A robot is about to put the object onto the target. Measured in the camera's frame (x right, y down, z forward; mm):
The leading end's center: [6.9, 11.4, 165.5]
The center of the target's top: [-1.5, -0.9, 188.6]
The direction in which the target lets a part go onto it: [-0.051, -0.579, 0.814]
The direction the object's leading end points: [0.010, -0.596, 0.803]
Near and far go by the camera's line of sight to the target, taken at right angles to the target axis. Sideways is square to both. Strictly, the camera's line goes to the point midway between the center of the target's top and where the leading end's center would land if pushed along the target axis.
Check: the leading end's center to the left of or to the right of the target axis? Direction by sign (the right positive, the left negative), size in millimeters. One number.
7.3
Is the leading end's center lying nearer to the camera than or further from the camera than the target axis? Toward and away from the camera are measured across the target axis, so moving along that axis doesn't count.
Nearer
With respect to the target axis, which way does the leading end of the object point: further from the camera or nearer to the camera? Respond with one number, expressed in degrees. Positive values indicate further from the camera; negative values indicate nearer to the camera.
-1
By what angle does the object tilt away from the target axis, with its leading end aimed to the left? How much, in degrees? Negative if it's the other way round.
-4
